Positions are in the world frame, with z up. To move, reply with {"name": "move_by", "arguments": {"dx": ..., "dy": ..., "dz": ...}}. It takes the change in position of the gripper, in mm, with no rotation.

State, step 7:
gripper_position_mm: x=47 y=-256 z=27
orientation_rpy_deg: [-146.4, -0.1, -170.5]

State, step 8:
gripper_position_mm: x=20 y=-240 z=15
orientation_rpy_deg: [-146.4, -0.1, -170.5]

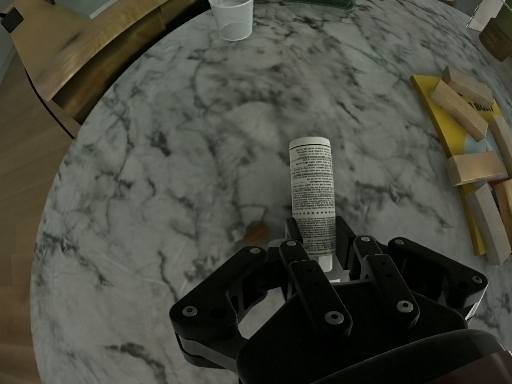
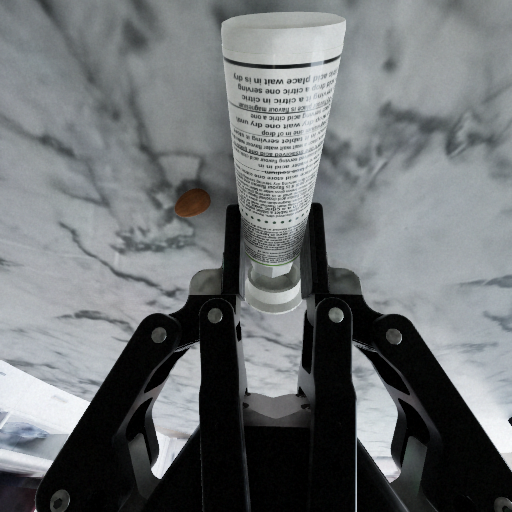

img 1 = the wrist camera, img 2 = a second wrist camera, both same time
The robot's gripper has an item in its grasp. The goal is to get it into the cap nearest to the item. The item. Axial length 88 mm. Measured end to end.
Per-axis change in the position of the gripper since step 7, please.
x=-27 y=16 z=-12
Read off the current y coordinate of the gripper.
-240
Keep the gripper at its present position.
{"name": "move_by", "arguments": {"dx": 0, "dy": 0, "dz": 0}}
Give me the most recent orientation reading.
[-146.4, -0.1, -170.5]
